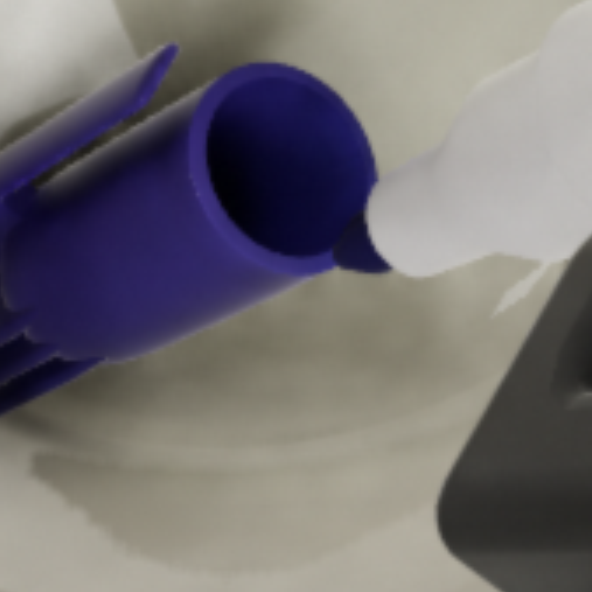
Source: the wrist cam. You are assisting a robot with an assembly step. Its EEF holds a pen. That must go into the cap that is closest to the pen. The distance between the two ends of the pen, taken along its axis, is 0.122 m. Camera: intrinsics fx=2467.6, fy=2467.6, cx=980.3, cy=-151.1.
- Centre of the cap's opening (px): [288, 166]
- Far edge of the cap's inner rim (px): [354, 134]
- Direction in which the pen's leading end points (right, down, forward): [-0.76, 0.38, 0.53]
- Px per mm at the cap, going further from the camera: 11.4
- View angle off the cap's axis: 40°
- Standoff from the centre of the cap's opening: 6.7 mm
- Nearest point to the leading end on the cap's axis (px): [346, 135]
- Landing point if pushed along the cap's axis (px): [280, 287]
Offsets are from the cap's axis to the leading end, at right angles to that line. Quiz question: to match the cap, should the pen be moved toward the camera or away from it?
Away from it
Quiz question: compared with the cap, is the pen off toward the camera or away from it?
Toward it
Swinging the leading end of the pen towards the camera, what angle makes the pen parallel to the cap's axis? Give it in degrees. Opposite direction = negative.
-1
